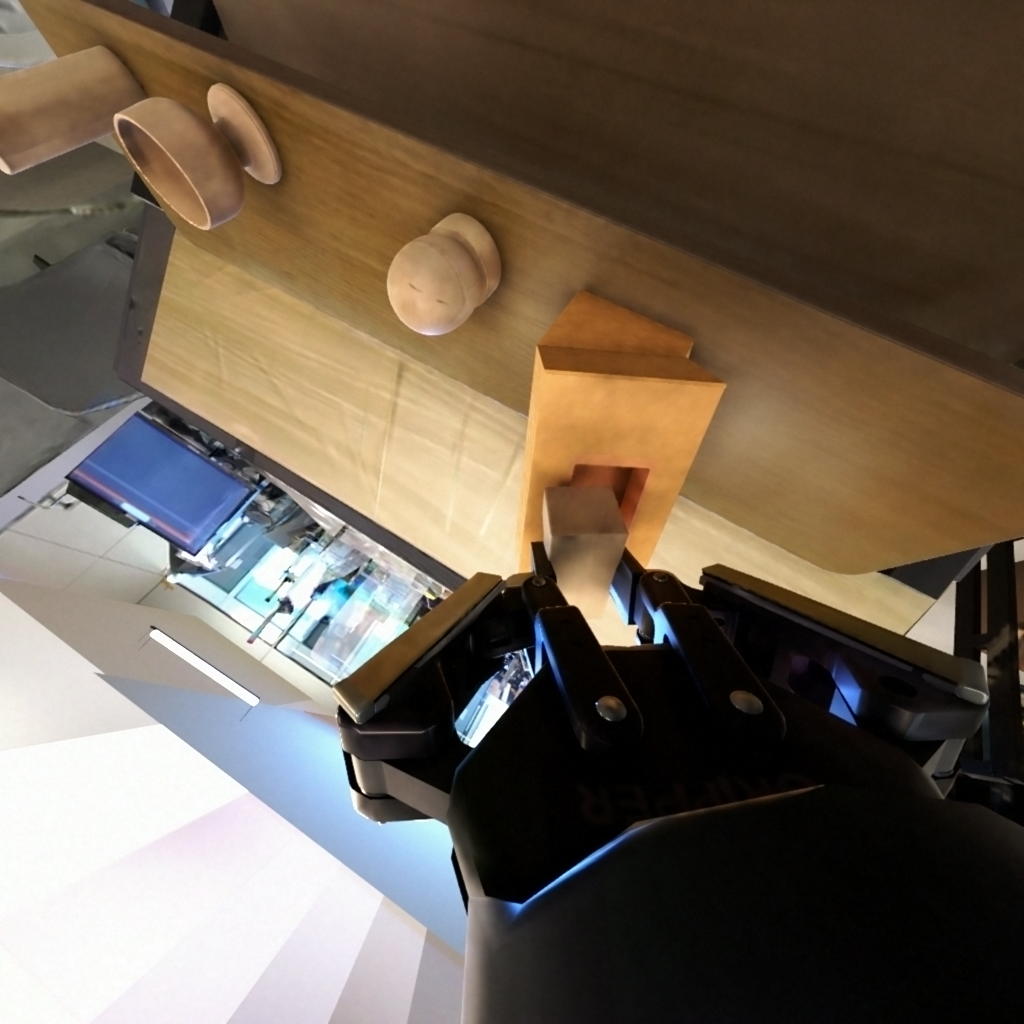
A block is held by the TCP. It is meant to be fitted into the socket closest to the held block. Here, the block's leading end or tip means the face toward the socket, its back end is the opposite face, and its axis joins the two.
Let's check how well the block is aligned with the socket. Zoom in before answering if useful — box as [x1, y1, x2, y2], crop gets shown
[460, 450, 690, 680]
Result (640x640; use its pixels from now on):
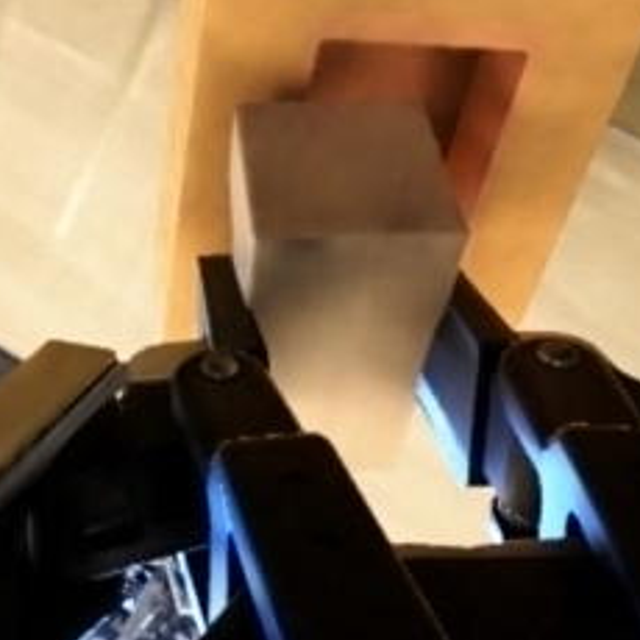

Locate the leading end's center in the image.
(306, 235)

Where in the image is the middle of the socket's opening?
(379, 205)

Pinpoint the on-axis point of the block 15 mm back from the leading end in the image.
(320, 301)

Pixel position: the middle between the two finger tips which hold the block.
(316, 304)

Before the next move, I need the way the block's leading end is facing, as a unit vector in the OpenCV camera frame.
[-0.03, -0.68, 0.73]

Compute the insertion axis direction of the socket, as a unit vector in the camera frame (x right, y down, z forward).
[-0.01, -0.61, 0.79]

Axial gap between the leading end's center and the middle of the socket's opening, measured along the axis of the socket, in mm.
5.3 mm

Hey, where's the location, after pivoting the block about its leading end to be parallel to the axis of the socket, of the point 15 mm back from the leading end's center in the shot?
(319, 295)

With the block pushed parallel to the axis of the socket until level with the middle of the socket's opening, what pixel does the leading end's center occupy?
(302, 215)

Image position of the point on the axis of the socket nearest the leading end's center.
(385, 225)

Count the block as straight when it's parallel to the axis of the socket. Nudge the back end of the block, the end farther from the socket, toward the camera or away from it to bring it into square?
Toward the camera

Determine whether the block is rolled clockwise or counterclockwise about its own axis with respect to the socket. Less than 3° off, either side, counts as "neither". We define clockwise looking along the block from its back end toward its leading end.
Counterclockwise

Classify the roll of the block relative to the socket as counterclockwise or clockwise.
Counterclockwise

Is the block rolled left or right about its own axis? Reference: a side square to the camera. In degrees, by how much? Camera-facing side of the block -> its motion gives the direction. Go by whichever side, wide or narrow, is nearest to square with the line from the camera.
14° right
